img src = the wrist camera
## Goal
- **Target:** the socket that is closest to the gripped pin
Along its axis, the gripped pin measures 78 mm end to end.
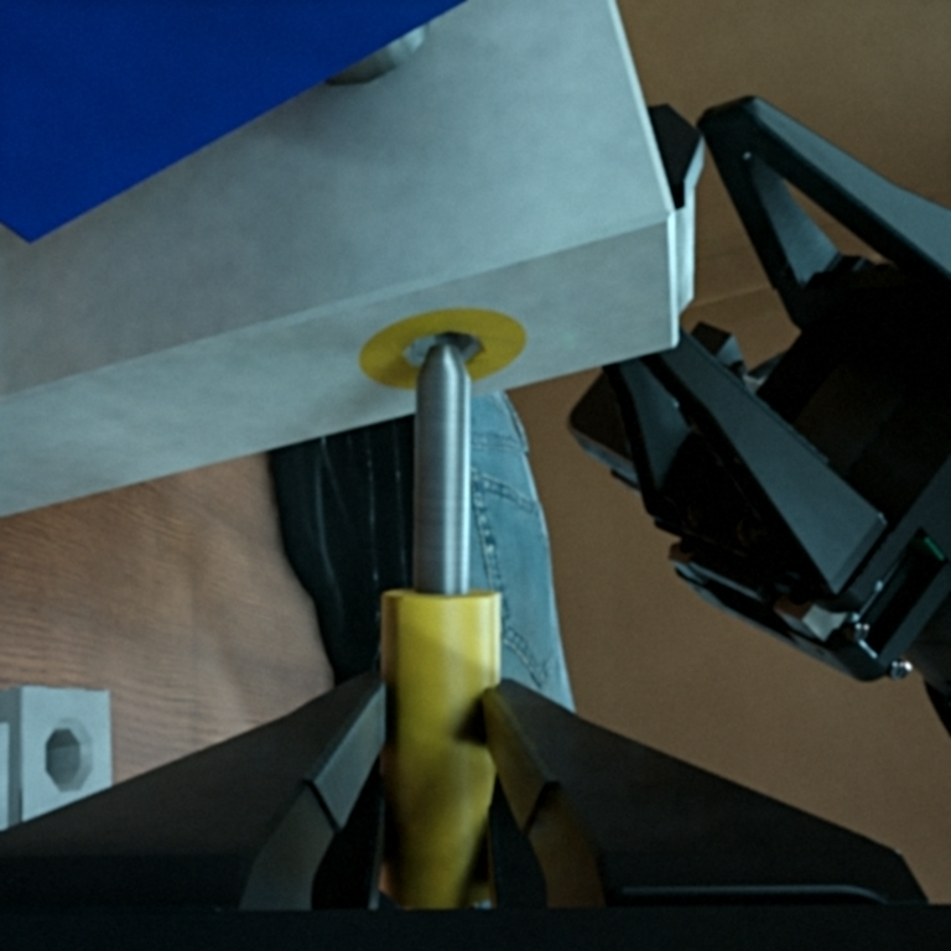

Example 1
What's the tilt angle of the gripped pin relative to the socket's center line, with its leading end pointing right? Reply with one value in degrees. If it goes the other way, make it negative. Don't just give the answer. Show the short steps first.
Leading end at (442, 346)
50 mm back along its center line: (440, 688)
If it were straight, that would be at (502, 689)
The difference has a component of 64.1 px left
At about 7.29 px/mm, that's 64.1 / 7.29 = 8.8 mm
Its tail end leans asin(8.8 / 50) = 10° that way, so its leading end points right
Answer: 10

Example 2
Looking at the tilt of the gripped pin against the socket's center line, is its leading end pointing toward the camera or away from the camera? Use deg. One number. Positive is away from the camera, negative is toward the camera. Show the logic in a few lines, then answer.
If it were straight, the gripped pin would be seen about 63° from end-on
It's seen about 79° from end-on
Its tail end leans 79 - 63 = 16° away from the camera, so its leading end points toward the camera
Answer: -16

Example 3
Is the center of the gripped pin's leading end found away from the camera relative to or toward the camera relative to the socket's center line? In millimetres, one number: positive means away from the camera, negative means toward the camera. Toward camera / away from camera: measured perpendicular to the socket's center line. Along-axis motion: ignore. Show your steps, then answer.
Leading end at (442, 346), socket at (443, 351)
Gap along the axis ≈ 1.3 mm
Pushed straight in, it lands at (441, 338)
Its miss has a component of 13.9 px toward the camera
Scale that way ≈ 3.03 px/mm
Offset = 13.9 / 3.03 = 4.6 mm
Answer: -4.6

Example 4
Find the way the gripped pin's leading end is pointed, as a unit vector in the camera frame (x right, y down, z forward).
[0.00, -1.00, 0.05]

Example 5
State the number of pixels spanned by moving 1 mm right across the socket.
6.5

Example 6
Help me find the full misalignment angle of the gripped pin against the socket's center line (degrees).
18°
